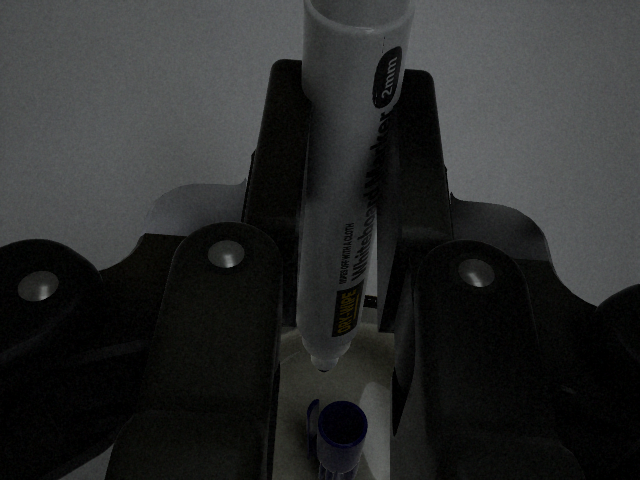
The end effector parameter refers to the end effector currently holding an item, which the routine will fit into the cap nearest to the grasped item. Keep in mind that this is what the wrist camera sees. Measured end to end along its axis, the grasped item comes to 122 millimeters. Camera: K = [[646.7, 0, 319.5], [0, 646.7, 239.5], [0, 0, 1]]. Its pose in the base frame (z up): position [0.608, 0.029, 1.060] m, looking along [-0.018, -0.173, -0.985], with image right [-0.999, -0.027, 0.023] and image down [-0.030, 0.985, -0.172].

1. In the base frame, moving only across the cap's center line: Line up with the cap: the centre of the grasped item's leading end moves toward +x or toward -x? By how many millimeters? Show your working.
Move to the right ≈ 7.4 mm, along [-0.99, 0.09, 0.05]
Move away from the viewer ≈ -0.1 mm, along [-0.11, -0.87, -0.48]
x: 7.4 × -0.99 + -0.1 × -0.11 = -7.3 mm
Answer: 7.3 mm -x

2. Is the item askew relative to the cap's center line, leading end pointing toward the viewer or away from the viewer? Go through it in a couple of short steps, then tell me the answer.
Leading end at (323, 369)
50 mm back along its center line: (333, 270)
If it were straight, that would be at (332, 258)
The difference has a component of 11.1 px toward the viewer
At about 3.77 px/mm, that's 11.1 / 3.77 = 2.9 mm
Its rear end leans asin(2.9 / 50) = 3° that way, so its leading end points away from the viewer
Answer: Away

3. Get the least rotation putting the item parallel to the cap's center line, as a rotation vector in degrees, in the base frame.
[3, 0, 0]

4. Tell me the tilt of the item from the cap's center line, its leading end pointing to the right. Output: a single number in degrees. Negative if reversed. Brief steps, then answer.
Leading end at (323, 369)
50 mm back along its center line: (333, 270)
If it were straight, that would be at (332, 258)
The difference has a component of 2.5 px to the right
At about 4.72 px/mm, that's 2.5 / 4.72 = 0.5 mm
Its rear end leans asin(0.5 / 50) = 1° that way, so its leading end points to the left
Answer: -1

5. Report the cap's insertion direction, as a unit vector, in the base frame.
[0.00, 0.49, -0.87]
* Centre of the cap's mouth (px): (342, 423)
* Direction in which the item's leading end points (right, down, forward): [-0.04, 0.58, 0.81]
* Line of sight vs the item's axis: 24 deg
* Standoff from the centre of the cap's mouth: 33.5 mm
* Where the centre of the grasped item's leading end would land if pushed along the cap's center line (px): (319, 420)
